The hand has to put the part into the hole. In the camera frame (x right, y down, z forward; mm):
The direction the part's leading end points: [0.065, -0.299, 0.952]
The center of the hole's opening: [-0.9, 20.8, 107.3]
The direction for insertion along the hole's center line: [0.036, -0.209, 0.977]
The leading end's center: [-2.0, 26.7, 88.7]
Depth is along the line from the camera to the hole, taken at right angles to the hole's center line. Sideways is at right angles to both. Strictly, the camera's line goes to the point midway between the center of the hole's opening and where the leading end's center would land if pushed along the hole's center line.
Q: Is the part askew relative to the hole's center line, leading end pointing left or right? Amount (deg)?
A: Right, 1°
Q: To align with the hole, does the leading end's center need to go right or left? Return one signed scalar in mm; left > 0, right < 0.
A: -0.2
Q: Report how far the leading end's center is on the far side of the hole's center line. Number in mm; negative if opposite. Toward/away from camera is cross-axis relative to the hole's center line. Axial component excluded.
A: 1.9
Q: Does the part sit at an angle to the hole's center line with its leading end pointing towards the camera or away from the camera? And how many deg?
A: Towards, 5°
